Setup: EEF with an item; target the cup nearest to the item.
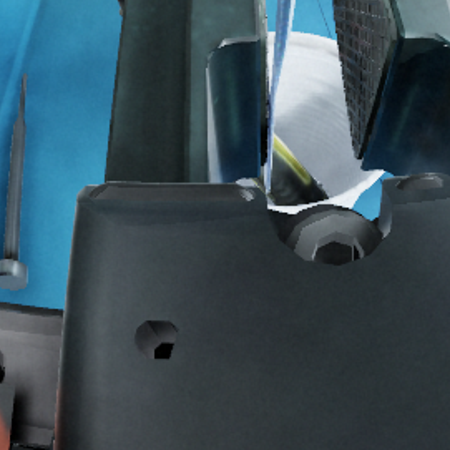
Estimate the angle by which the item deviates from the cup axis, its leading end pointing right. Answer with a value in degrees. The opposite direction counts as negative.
0
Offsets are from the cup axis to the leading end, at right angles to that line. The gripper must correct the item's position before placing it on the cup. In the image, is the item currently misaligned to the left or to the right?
To the left
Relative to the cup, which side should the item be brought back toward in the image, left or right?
Right
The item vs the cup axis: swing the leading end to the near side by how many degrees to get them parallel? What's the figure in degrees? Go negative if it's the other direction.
-1
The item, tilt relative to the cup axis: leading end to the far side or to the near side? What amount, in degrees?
Near side, 1 deg
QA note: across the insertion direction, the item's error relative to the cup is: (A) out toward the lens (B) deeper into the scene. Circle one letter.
A
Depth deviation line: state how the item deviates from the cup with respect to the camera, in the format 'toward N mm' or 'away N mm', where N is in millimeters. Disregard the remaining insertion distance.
toward 26.8 mm
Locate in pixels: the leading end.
x=267, y=182
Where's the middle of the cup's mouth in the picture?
x=283, y=110
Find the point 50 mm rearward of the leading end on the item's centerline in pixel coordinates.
x=272, y=46
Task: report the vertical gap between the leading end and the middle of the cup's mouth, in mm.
1.6 mm
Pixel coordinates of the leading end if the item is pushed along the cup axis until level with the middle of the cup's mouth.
x=267, y=185
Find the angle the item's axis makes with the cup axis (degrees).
1 deg
